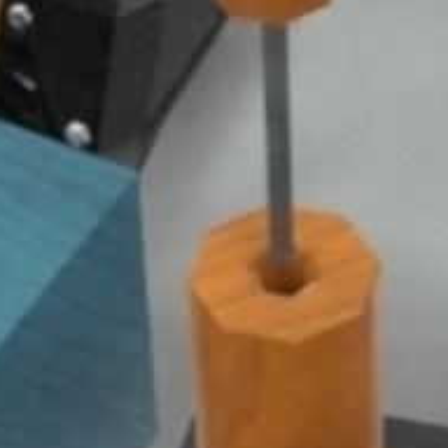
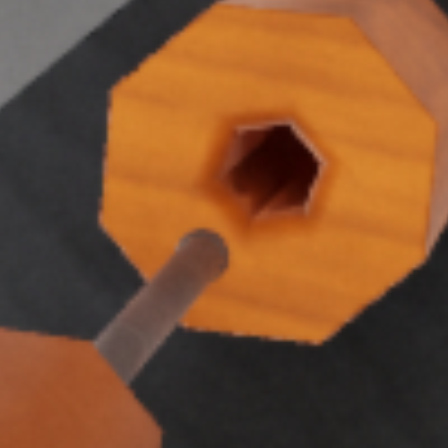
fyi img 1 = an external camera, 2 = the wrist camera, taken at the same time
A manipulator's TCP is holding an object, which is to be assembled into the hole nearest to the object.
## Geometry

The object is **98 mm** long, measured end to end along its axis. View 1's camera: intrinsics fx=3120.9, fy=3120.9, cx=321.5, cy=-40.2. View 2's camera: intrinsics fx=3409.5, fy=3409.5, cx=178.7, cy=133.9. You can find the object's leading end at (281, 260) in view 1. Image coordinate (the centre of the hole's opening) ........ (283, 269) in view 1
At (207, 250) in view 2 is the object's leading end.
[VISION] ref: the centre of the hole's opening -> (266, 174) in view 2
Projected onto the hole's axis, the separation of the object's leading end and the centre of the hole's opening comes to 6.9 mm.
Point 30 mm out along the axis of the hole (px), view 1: (277, 88)
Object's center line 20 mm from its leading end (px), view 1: (278, 150)
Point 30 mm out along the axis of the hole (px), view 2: (200, 239)
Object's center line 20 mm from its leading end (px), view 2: (142, 325)
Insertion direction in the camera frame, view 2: [0.15, -0.11, 0.98]
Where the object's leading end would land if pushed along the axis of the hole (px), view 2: (222, 234)
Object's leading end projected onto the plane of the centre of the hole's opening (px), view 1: (283, 300)
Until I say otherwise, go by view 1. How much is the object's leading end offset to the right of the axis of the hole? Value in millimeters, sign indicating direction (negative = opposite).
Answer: -0.2
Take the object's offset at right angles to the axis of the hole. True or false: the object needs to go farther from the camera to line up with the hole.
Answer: True
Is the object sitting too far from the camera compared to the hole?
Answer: No
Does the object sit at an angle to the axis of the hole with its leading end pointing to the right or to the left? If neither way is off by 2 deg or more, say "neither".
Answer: neither
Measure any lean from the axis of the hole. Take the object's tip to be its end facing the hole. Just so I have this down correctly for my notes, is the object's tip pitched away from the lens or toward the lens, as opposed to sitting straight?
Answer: Away
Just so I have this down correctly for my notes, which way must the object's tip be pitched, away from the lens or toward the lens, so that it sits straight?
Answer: Toward
